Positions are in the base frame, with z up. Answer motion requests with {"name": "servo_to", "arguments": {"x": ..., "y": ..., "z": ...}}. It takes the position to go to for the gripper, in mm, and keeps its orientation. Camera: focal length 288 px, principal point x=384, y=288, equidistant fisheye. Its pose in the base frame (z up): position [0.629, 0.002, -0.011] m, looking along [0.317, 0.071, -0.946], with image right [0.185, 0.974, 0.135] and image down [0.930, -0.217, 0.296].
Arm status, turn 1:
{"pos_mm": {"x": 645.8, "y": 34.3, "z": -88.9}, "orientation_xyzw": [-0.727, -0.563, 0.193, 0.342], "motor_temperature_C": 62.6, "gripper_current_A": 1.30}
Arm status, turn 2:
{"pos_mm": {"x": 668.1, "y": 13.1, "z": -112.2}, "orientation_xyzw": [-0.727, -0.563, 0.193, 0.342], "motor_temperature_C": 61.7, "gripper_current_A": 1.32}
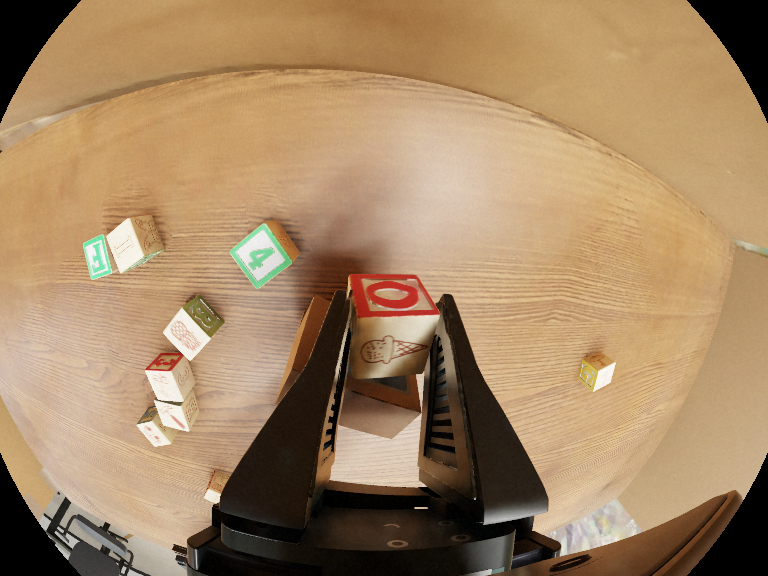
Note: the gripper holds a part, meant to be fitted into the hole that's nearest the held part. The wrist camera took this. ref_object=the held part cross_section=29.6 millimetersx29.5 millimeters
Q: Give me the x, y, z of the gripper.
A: {"x": 668.1, "y": 13.1, "z": -112.2}
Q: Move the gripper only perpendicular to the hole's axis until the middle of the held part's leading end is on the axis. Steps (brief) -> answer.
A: Now at {"x": 668.1, "y": 13.1, "z": -112.2}
Move by {"x": 0.0, "y": 5.8, "z": -14.2}
x: 668.1 + 0.0 = 668.1
y: 13.1 + 5.8 = 18.9
z: -112.2 - 14.2 = -126.4
Final answer: {"name": "servo_to", "arguments": {"x": 668.1, "y": 18.9, "z": -126.4}}
